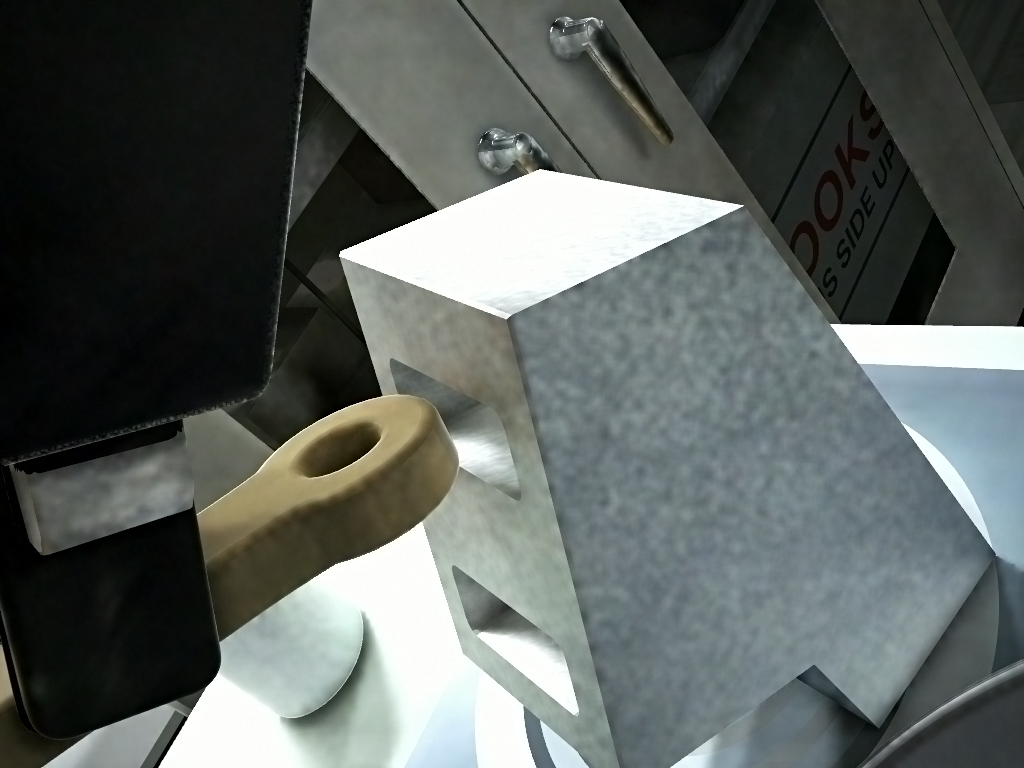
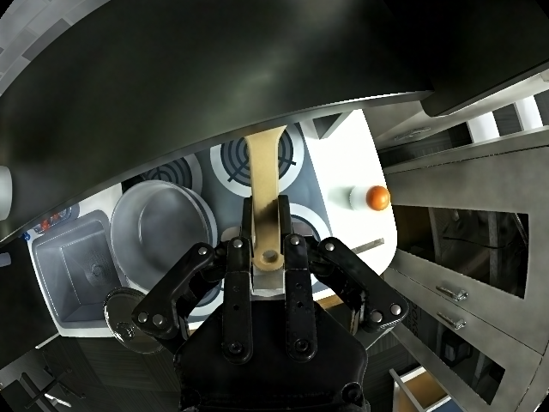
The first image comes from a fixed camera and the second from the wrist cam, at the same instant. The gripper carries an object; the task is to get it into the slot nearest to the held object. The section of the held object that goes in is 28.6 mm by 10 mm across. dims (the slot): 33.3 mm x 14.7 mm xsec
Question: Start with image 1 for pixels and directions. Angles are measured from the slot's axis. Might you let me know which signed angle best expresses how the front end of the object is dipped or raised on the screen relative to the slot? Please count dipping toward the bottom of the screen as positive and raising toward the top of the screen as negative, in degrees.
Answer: -7°

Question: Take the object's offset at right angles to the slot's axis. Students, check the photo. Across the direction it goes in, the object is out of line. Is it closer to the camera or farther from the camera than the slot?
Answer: Closer

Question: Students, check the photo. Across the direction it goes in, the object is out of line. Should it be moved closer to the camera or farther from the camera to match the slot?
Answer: Farther

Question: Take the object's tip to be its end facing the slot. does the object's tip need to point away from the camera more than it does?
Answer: yes

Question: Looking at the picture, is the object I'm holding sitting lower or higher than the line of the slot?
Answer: higher
